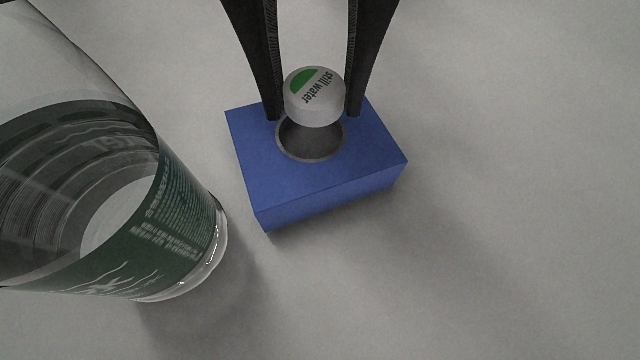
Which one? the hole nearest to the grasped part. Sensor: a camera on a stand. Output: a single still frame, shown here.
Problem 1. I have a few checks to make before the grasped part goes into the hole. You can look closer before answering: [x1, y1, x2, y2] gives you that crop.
[250, 60, 370, 180]
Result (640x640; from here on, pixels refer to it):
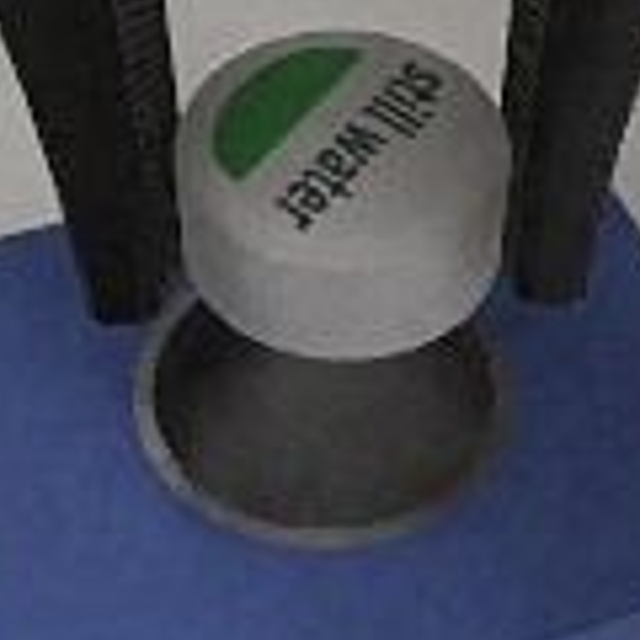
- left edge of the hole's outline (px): (152, 383)
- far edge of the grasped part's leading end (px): (342, 123)
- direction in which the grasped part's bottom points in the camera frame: [-0.03, 0.47, 0.88]
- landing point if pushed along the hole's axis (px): (341, 347)
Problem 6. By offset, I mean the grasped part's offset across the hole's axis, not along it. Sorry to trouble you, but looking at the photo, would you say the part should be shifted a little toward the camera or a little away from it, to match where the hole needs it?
toward
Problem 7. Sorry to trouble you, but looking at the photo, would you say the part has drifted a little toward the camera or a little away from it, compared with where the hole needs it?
away
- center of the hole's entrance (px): (324, 385)
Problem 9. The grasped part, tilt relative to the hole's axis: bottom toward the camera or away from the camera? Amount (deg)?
0°
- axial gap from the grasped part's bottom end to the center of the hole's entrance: 16.7 mm
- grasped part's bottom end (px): (342, 235)
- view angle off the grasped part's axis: 45°
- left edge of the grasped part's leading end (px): (182, 233)
